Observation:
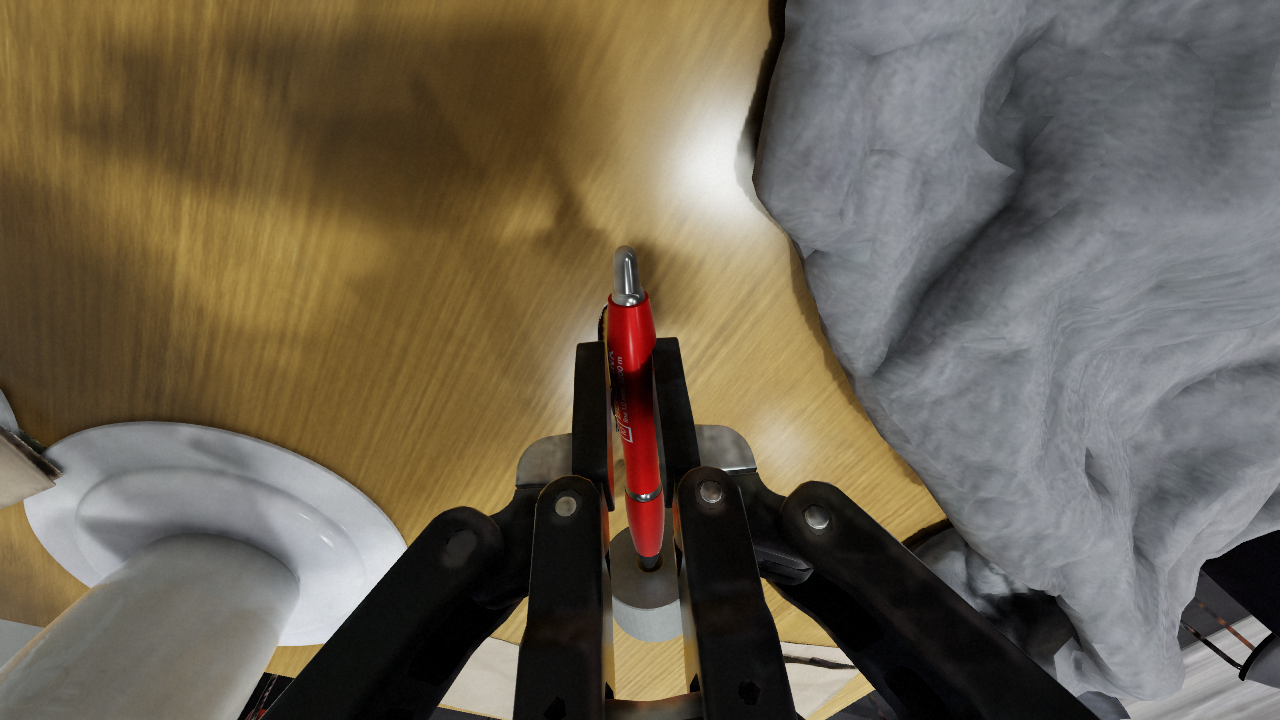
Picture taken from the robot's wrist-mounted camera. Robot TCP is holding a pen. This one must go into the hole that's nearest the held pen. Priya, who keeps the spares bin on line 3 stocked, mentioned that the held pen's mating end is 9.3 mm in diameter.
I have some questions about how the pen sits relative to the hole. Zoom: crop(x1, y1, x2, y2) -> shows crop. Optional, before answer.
crop(590, 500, 710, 620)
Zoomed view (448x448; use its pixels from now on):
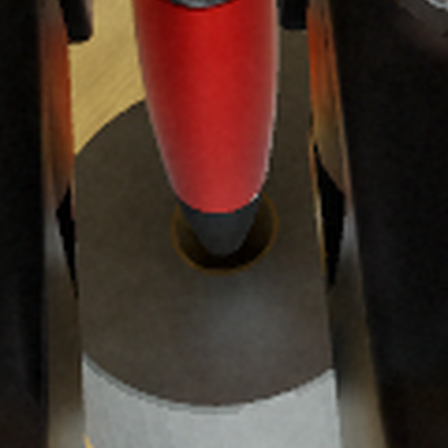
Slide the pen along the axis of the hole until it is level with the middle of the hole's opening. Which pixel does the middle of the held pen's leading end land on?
x=227, y=264
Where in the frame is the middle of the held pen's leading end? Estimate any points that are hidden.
x=222, y=237
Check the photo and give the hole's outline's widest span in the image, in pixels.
98 px
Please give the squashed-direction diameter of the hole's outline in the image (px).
86 px
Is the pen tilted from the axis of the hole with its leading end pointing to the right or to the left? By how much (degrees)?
left, 2.8°
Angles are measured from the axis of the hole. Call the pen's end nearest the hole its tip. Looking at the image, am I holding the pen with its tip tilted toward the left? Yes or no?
Yes
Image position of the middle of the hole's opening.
x=224, y=225
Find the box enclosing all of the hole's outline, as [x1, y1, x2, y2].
[176, 183, 272, 270]
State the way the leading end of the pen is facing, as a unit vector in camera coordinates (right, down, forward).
[0.05, 0.78, 0.62]
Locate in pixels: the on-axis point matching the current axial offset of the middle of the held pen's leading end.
x=219, y=199
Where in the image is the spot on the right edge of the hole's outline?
x=272, y=215
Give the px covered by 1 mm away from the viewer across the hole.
7.9
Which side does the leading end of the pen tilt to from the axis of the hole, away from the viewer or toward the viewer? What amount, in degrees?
away, 7.8°
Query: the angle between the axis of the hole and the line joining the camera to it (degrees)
35.5°
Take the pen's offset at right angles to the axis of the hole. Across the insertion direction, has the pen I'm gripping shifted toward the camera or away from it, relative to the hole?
It has shifted toward the camera.
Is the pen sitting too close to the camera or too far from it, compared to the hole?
Too close
